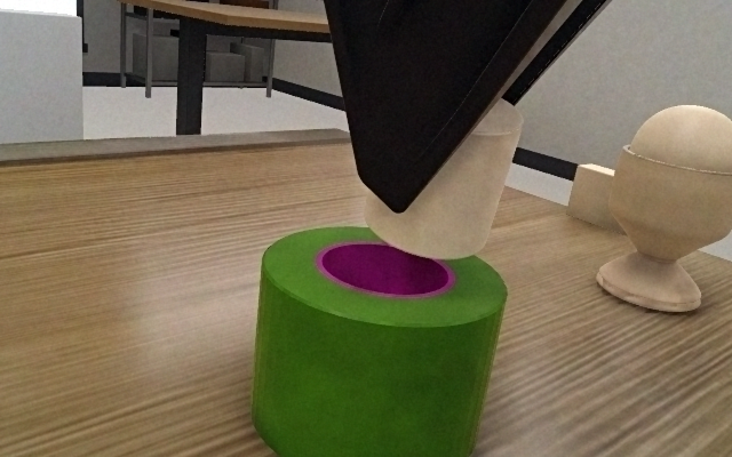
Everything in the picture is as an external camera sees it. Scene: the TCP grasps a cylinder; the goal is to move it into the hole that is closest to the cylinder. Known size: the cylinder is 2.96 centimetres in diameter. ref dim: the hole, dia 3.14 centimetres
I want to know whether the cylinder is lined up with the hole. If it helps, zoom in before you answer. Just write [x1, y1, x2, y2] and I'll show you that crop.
[250, 120, 570, 440]
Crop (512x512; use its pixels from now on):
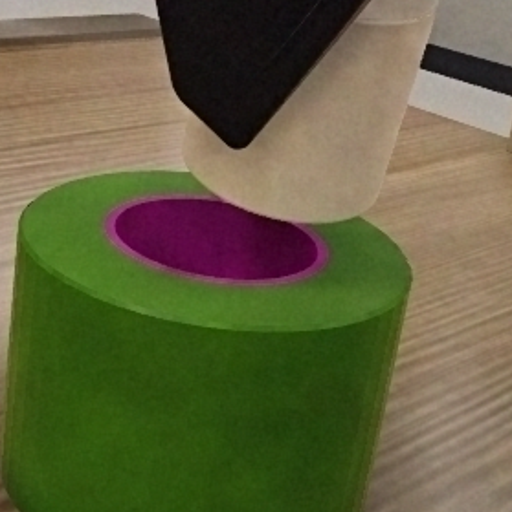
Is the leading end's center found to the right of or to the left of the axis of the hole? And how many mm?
7.8 mm right
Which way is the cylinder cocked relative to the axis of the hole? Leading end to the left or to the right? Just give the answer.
left
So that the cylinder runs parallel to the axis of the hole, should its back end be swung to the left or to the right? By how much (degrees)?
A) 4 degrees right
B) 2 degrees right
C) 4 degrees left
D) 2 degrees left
C
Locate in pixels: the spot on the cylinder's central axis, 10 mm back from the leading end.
(294, 107)
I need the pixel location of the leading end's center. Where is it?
(279, 167)
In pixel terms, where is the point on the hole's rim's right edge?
(318, 251)
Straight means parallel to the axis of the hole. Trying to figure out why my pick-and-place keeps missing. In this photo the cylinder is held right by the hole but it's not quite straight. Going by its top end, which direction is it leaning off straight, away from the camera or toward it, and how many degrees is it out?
Toward the camera, 12°
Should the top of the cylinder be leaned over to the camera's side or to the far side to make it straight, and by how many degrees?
To the far side, 12 degrees.
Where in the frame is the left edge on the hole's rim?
(114, 220)
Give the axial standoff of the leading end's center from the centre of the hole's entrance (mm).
13.1
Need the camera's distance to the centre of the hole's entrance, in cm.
16.5 cm
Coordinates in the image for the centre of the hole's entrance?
(216, 235)
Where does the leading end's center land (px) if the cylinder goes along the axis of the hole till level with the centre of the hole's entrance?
(266, 249)
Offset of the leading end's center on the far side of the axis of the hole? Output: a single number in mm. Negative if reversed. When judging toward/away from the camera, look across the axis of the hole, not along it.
-2.4
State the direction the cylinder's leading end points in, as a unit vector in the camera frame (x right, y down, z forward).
[-0.17, 0.84, 0.52]
